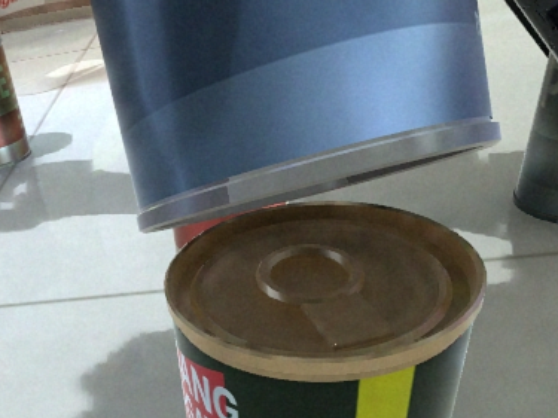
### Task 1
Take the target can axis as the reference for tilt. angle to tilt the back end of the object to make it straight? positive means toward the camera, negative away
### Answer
+26°
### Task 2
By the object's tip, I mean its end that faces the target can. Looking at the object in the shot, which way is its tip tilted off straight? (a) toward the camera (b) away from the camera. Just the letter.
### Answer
a
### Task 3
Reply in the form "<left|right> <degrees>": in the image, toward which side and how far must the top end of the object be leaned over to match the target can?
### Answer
right 11
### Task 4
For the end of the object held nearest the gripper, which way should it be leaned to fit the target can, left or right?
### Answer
right
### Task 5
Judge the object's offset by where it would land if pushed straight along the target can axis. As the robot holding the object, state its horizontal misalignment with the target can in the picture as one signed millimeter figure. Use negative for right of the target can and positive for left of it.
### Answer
+2 mm
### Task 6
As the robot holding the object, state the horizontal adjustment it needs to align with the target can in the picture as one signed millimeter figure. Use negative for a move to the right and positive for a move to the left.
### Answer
-2 mm
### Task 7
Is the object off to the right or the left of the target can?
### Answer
It's off to the left.
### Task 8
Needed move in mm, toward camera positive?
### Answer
-1 mm
